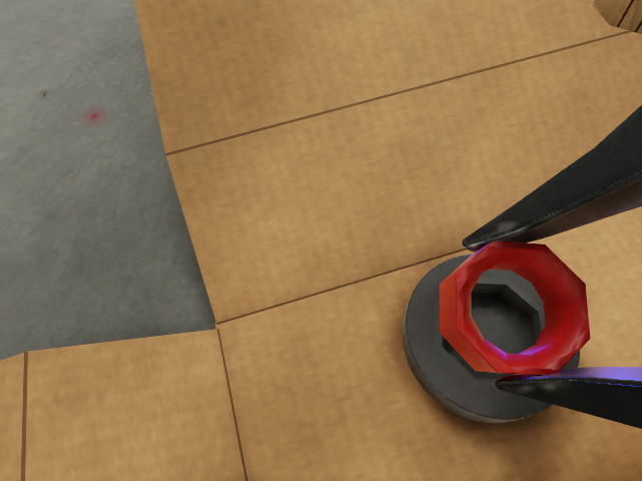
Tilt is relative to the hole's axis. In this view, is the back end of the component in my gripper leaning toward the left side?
No

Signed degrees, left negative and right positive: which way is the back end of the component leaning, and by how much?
+4°

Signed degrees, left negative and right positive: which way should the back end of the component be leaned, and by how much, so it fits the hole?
-4°

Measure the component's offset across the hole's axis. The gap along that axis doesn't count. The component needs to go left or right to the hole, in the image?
Right

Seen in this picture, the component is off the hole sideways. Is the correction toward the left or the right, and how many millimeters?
Toward the right, 8 mm

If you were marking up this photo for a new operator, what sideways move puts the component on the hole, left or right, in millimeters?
Right, 8 mm

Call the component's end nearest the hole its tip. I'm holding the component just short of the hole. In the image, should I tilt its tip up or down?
Down

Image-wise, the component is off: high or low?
Low
